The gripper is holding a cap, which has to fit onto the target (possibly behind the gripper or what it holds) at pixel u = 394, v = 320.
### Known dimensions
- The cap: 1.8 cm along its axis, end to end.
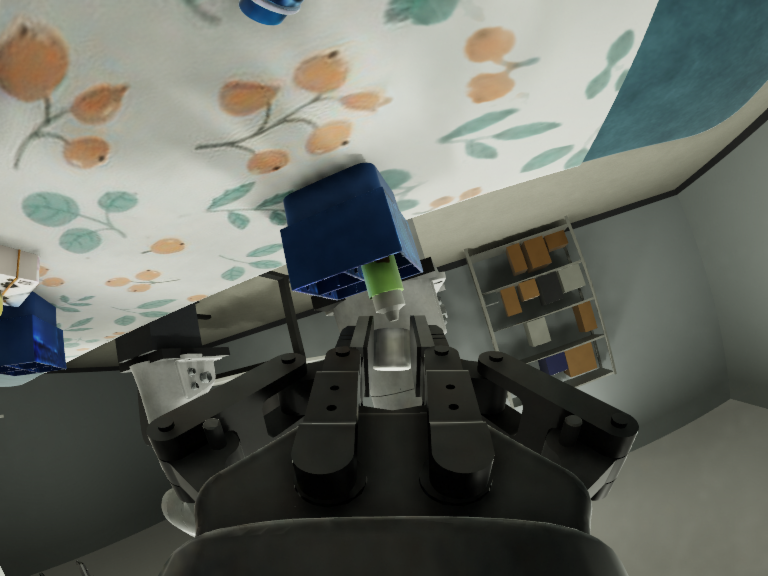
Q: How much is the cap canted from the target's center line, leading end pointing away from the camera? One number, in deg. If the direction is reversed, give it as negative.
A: +8
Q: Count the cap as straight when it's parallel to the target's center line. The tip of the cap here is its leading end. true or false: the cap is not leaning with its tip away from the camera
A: false
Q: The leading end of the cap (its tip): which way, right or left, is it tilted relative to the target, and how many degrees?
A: Right, 15°
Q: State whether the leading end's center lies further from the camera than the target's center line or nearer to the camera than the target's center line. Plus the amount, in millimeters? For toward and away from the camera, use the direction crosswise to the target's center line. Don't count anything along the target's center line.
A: Can't tell exactly from this view: somewhere between 23.0 mm nearer and 1.0 mm further. A closer look or another angle would help.
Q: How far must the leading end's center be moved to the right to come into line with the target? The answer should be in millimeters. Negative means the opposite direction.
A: +2.5
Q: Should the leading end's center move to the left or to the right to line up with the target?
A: Right
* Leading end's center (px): (391, 331)
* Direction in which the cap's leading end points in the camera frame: [0.00, -0.95, 0.32]
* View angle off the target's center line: 85°
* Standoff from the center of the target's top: 5.1 mm
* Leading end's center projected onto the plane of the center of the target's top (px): (388, 321)
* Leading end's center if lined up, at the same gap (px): (396, 330)
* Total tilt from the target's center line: 17°
